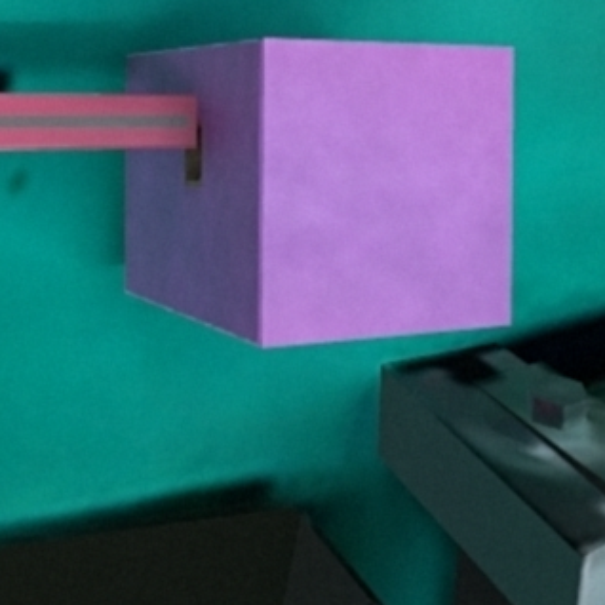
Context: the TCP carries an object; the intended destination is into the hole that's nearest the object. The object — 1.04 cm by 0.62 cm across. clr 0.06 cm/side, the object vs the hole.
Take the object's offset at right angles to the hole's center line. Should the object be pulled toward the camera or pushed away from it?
pushed

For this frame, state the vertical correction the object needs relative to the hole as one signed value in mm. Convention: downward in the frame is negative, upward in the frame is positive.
-6.4 mm

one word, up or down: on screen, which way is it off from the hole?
up

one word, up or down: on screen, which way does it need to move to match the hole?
down

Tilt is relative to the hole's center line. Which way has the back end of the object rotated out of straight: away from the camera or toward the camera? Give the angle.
Away from the camera, 3°

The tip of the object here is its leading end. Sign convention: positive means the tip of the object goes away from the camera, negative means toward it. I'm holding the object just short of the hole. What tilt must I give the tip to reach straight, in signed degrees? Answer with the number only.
3

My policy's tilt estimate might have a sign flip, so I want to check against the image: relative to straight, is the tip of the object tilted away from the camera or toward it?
The tip is tilted toward the camera.
